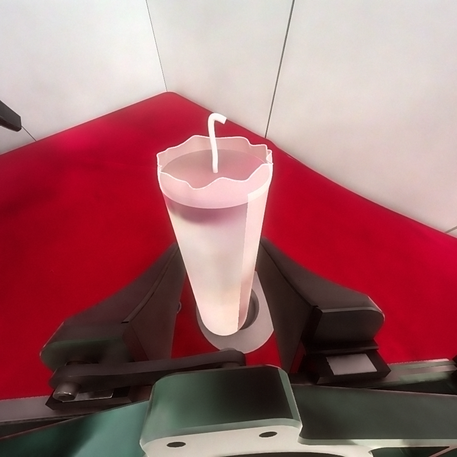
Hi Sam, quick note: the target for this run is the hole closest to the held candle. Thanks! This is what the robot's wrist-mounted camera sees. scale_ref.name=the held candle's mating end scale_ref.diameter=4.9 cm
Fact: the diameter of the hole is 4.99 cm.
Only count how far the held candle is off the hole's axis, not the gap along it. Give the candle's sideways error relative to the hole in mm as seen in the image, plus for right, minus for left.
-14 mm
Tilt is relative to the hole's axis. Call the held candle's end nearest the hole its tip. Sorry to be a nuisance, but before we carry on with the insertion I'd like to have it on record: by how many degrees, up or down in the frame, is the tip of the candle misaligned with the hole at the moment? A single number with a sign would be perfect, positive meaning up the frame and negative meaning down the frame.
-14°
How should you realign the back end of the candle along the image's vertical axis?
Tilt it down
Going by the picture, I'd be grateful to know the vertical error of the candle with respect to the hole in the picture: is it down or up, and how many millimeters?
Down, 7 mm
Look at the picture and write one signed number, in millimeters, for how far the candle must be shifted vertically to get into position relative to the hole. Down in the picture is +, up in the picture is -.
-7 mm
